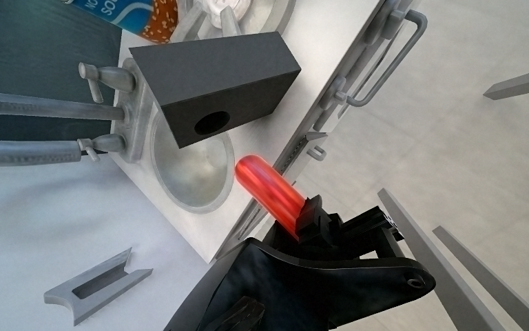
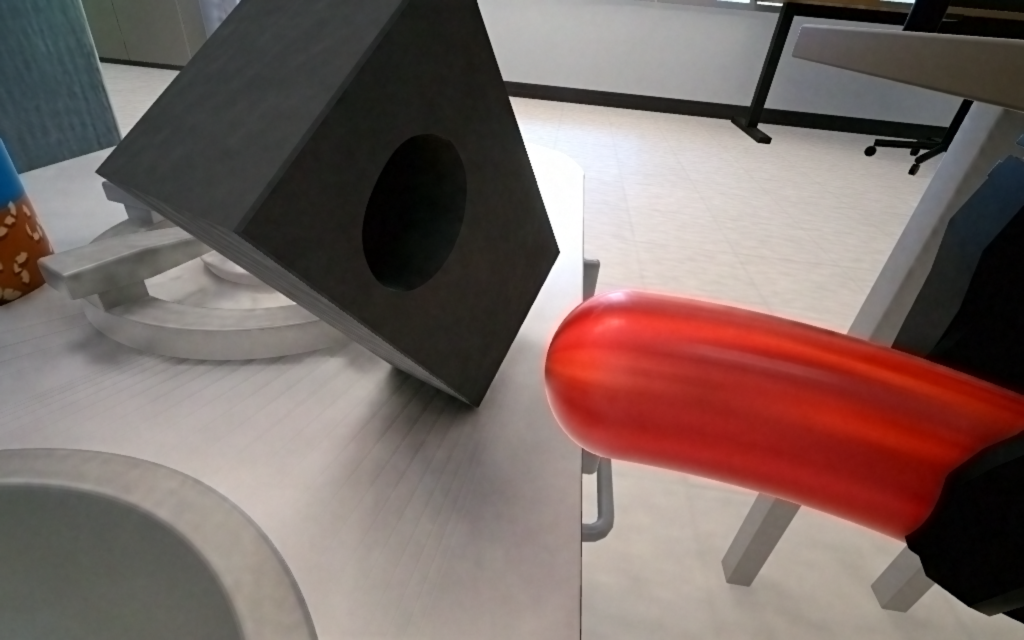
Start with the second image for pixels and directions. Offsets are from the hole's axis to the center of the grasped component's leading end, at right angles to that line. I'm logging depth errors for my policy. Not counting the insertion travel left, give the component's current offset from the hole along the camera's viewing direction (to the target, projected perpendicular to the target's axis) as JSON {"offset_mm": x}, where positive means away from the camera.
{"offset_mm": 3}
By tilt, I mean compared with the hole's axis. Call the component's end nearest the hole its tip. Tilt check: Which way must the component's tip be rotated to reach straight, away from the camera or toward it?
The tip must be rotated 15.4° away from the camera.
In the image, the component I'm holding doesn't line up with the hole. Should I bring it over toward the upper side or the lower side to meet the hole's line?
upper
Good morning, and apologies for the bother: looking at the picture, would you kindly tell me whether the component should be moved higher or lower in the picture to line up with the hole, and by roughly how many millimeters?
Higher, by 12 mm
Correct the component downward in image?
No
